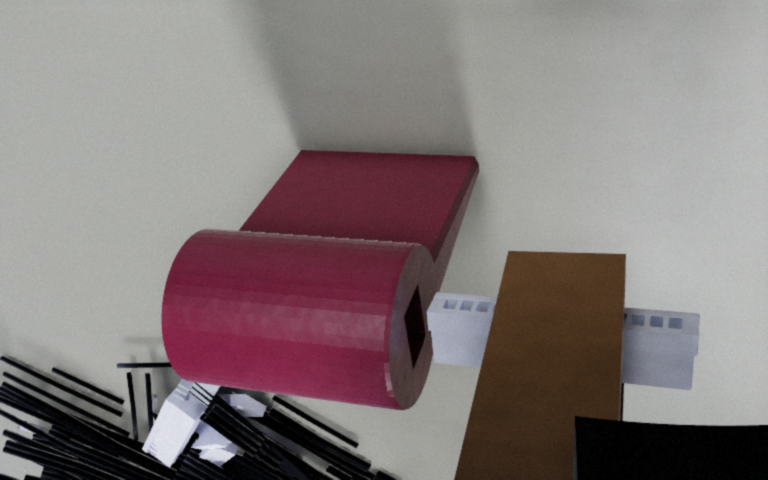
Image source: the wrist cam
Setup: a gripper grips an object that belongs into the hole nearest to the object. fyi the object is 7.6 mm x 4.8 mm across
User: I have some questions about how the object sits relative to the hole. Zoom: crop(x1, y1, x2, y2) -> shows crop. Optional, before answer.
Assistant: crop(310, 90, 700, 480)
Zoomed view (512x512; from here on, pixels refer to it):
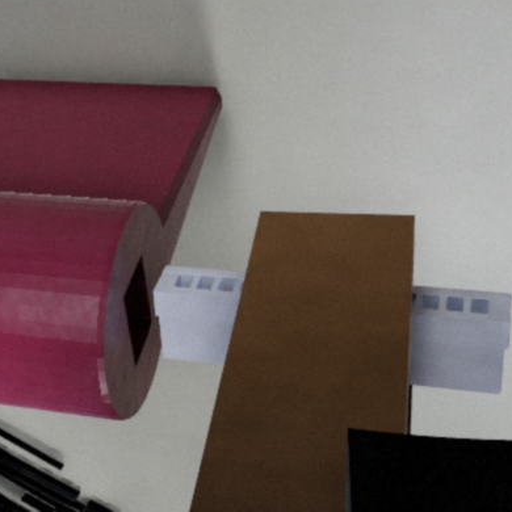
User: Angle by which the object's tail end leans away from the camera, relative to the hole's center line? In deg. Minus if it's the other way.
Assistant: 0
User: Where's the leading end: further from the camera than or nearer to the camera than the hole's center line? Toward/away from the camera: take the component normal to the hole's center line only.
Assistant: nearer
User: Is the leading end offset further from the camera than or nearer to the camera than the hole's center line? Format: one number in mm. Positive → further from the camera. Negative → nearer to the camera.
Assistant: -1.8
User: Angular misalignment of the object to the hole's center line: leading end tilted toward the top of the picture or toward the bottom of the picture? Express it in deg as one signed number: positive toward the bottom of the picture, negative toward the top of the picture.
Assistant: 0
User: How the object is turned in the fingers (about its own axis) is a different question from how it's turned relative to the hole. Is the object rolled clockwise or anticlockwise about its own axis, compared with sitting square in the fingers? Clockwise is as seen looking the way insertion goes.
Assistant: clockwise
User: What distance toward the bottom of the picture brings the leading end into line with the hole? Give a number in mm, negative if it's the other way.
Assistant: 0.2
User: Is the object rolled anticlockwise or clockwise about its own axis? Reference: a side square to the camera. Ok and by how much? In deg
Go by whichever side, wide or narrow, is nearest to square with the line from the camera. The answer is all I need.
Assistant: anticlockwise, 34°
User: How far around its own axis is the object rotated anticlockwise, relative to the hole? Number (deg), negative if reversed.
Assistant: -9
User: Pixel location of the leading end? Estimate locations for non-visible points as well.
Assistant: [161, 311]
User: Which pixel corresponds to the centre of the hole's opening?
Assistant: [138, 310]
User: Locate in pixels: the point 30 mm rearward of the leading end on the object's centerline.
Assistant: [494, 342]
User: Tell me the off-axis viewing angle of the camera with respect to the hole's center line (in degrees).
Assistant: 74°
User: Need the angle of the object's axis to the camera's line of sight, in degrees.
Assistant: 75°
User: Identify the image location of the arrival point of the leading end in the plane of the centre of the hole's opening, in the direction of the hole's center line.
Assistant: [133, 308]
